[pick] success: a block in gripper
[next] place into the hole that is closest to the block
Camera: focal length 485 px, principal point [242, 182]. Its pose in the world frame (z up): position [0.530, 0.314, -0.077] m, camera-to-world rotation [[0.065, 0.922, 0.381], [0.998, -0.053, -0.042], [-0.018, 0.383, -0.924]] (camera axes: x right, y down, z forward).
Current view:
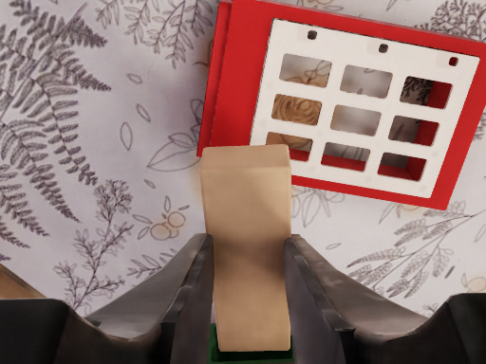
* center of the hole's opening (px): [253, 341]
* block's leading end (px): [254, 335]
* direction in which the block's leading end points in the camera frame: [0.05, 0.85, 0.53]
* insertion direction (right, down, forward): [0.07, 0.92, 0.38]
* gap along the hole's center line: 3 mm
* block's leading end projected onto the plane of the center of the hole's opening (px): [255, 342]
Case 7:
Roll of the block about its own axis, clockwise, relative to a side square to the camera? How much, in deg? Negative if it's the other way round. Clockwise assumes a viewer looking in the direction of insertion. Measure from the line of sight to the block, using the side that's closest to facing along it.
+2
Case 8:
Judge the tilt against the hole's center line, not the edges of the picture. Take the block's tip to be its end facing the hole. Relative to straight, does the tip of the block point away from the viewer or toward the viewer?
away
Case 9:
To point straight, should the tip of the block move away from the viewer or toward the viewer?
toward
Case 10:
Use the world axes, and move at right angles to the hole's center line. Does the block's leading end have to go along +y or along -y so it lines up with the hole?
-y
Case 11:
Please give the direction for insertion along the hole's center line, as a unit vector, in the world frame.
[1.00, 0.00, 0.00]
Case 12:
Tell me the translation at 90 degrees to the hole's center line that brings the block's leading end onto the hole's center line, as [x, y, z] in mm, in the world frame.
[0.0, -0.7, -0.3]
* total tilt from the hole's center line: 9°
